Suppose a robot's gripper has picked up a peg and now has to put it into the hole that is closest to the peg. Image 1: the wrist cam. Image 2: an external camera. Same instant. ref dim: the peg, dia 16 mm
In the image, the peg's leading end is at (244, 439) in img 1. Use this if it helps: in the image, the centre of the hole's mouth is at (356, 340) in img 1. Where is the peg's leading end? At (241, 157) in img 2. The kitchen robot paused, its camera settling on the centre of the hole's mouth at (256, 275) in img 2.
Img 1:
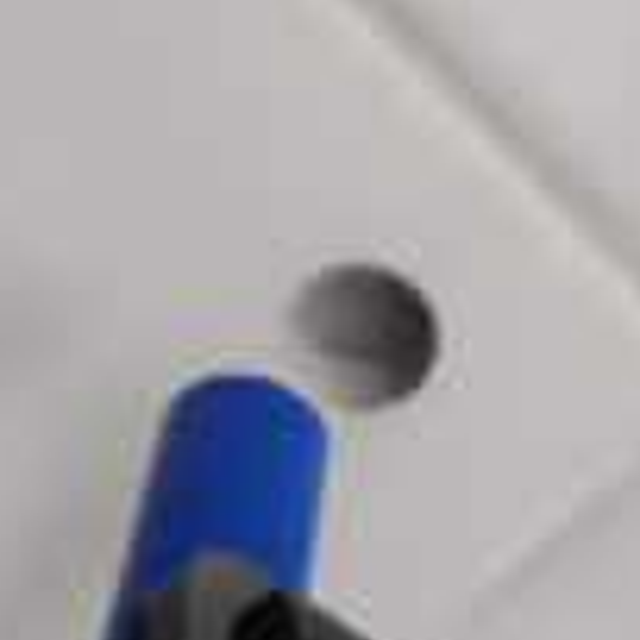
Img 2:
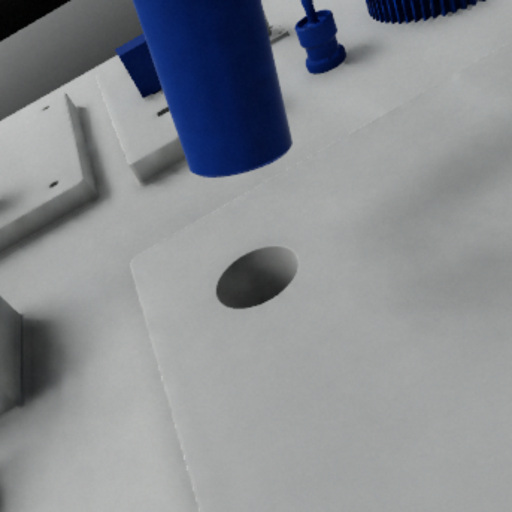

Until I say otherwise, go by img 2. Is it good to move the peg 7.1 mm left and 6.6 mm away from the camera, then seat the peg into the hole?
Not yet. Tilt the peg's rear end 11.3° left and 7.8° toward the camera, pivoting on its leading end. Then make that move, and push it straight in.
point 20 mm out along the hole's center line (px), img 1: (351, 421)
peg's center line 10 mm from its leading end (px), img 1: (229, 510)
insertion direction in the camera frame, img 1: [0.12, -0.51, 0.85]
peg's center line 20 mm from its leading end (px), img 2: (199, 5)
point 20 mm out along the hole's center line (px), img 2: (206, 188)
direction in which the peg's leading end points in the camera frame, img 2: [0.21, 0.78, 0.59]
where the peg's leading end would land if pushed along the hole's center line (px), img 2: (300, 276)
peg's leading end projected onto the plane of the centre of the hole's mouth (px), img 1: (264, 336)
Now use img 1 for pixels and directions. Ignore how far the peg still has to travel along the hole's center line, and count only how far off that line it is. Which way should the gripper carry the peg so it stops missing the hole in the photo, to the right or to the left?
It should carry it to the right.
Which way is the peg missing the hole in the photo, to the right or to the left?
It's missing it to the left.
